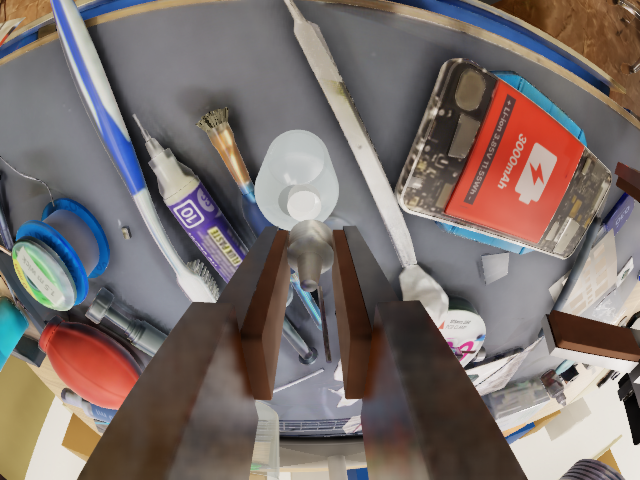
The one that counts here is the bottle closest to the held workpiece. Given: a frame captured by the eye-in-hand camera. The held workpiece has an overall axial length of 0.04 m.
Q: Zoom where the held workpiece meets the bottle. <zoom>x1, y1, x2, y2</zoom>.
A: <zoom>220, 160, 390, 330</zoom>
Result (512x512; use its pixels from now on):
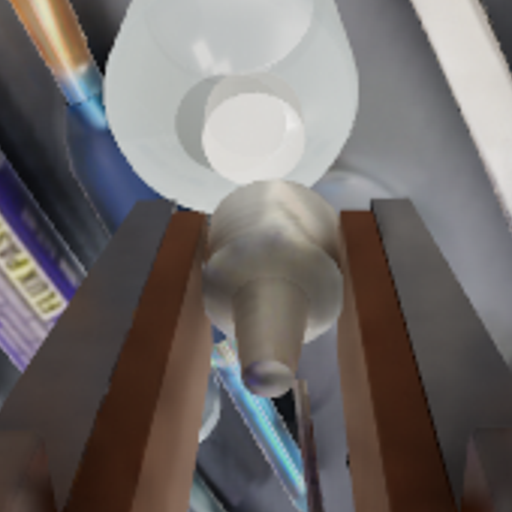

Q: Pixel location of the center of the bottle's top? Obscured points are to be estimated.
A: (254, 140)

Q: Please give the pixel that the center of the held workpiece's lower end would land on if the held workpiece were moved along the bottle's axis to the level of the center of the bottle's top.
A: (273, 222)

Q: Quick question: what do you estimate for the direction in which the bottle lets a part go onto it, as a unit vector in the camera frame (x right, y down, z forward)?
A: [-0.07, -0.53, 0.85]

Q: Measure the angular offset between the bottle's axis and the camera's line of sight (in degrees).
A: 25°

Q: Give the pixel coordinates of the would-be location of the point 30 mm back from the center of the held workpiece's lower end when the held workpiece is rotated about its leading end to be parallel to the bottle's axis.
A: (296, 465)

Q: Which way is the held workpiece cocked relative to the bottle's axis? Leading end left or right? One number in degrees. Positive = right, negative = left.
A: +5

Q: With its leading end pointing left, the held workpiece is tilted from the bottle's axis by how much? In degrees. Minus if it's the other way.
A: -5

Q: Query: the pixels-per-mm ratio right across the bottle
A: 10.7

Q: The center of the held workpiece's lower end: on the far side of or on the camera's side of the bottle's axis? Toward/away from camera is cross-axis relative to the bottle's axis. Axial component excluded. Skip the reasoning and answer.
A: far side

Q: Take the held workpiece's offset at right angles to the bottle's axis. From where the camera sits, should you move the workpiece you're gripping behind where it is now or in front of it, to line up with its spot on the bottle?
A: In front

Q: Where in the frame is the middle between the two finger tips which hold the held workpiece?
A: (273, 281)

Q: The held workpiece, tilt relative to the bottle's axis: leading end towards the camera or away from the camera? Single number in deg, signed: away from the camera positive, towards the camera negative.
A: -2

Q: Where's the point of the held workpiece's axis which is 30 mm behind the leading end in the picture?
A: (262, 479)

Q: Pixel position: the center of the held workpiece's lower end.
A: (274, 236)
